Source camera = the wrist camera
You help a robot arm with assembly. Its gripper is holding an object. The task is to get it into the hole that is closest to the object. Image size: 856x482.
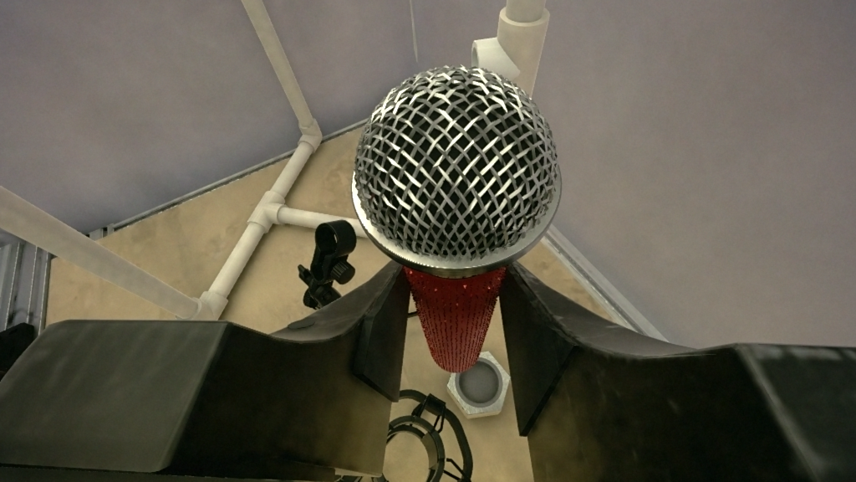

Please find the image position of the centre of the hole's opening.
(478, 381)
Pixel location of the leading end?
(455, 347)
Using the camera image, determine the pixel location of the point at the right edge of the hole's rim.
(498, 381)
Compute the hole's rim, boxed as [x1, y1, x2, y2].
[458, 360, 498, 403]
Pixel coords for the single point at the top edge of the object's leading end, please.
(454, 323)
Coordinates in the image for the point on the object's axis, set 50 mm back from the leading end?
(454, 331)
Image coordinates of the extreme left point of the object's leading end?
(431, 348)
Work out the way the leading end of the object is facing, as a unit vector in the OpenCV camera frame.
[0.07, 0.48, 0.87]
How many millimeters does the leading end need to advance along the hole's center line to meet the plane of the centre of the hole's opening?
Unclear from nearly end-on: about 129 to 171 mm. A side view would settle it.
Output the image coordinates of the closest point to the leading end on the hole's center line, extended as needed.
(486, 348)
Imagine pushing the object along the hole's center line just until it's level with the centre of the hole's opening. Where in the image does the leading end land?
(456, 380)
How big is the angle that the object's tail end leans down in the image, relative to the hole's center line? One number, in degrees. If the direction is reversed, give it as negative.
4
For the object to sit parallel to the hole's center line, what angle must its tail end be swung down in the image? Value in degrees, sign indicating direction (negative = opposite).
-4
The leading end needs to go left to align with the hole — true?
No
